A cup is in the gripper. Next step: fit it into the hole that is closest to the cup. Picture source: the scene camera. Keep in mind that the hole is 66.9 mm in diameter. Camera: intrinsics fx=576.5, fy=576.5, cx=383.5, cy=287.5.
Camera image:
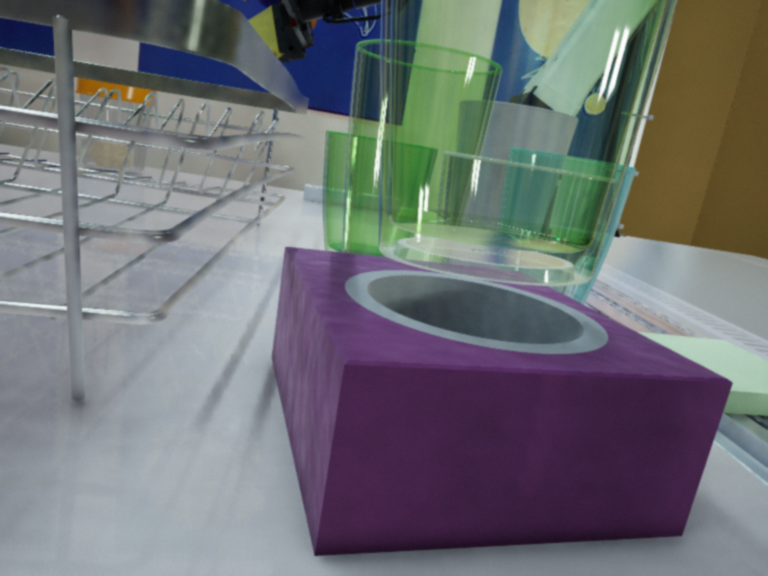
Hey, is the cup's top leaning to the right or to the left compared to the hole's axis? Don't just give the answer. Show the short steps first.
Leading end at (481, 263)
50 mm back along its center line: (510, 82)
If it were straight, that would be at (519, 82)
The difference has a component of 9.3 px to the left
At about 3.78 px/mm, that's 9.3 / 3.78 = 2.5 mm
Its top leans asin(2.5 / 50) = 3° that way, so its leading end points to the right
Answer: left

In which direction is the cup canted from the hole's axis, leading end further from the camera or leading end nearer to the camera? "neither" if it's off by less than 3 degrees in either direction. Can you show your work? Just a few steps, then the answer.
If it were straight, the cup would be seen about 80° from end-on
It's seen about 82° from end-on
Its top leans 82 - 80 = 2° further from the camera, so its leading end points nearer to the camera
Answer: neither

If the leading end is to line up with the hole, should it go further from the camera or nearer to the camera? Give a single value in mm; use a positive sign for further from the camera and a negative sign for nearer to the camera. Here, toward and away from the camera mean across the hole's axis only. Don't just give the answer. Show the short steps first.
Leading end at (481, 263), hole at (473, 304)
Gap along the axis ≈ 14.8 mm
Pushed straight in, it lands at (471, 312)
Its miss has a component of 8.6 px nearer to the camera
Scale that way ≈ 0.81 px/mm
Offset = 8.6 / 0.81 = 10.6 mm
Answer: 10.6
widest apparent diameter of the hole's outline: 221 px
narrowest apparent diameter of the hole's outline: 53 px
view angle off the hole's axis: 76 degrees
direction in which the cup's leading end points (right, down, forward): [-0.12, 0.97, 0.20]
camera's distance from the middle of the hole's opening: 18.2 cm
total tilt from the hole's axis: 3 degrees
